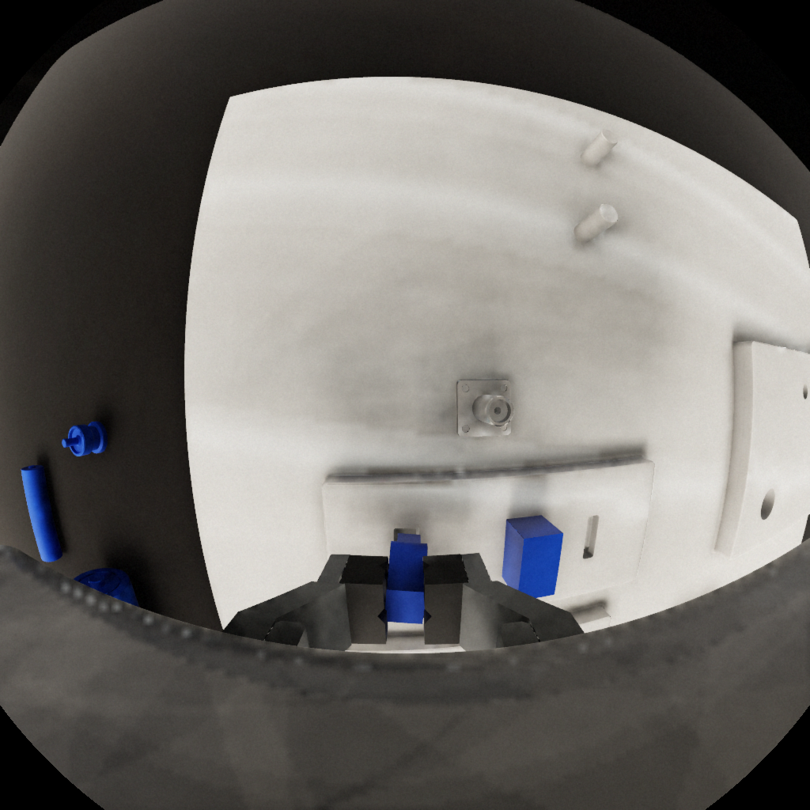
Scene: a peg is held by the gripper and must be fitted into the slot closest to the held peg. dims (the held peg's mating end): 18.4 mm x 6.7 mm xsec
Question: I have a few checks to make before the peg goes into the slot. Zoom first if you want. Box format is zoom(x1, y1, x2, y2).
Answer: zoom(330, 470, 490, 630)
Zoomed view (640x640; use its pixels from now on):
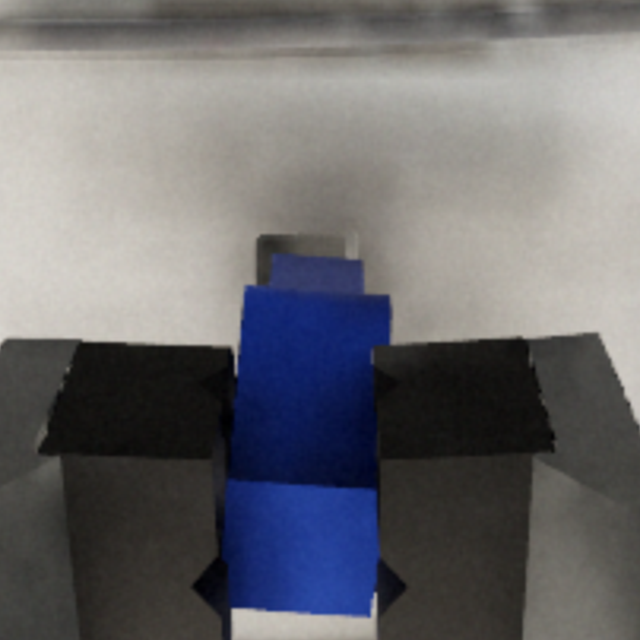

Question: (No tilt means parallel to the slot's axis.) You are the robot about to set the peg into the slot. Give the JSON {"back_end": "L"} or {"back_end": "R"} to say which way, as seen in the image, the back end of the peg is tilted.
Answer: {"back_end": "L"}

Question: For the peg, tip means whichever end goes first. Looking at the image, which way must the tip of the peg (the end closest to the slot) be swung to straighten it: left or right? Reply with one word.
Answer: left

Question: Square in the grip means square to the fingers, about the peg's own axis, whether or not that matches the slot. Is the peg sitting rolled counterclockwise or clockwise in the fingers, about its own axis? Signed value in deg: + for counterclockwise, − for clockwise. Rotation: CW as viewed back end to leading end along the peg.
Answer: -5

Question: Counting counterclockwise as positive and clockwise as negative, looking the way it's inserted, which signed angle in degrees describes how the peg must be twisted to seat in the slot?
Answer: 5°

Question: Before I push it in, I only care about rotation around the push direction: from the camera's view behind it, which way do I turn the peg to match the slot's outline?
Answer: Counterclockwise
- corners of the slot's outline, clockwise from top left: (254, 235), (355, 231), (358, 449), (262, 453)

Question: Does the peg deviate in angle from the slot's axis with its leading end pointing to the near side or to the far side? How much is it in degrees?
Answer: 1° to the far side

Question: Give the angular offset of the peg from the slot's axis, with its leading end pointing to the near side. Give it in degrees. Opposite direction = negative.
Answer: -1
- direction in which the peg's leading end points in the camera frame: [0.02, -0.03, 1.00]
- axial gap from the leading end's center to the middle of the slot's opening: 2.9 mm
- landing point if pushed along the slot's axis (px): (306, 348)
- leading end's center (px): (308, 365)

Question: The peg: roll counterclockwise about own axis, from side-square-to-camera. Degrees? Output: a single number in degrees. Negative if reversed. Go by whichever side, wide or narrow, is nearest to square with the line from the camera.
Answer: -2
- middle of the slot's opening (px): (308, 346)
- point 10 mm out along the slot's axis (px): (314, 409)
